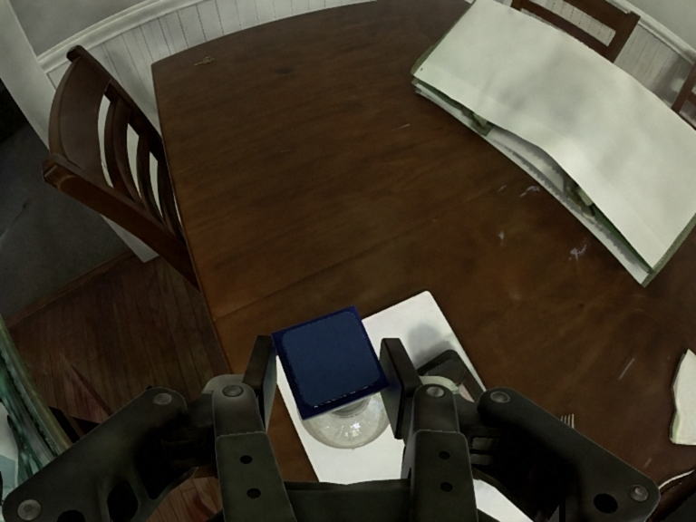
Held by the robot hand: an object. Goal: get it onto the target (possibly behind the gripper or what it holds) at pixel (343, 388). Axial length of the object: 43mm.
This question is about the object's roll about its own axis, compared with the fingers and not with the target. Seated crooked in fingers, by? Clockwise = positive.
-21°
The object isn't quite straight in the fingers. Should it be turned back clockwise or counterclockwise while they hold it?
It should be turned back clockwise, 21 degrees.
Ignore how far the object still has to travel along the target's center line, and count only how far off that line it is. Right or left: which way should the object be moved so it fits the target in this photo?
right
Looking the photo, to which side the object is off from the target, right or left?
Left
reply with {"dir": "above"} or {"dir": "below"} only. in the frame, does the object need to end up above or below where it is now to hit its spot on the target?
{"dir": "below"}
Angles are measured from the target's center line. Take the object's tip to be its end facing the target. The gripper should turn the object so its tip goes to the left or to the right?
So the tip goes to the right.
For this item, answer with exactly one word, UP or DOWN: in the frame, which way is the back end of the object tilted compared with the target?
DOWN
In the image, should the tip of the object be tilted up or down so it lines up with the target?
down
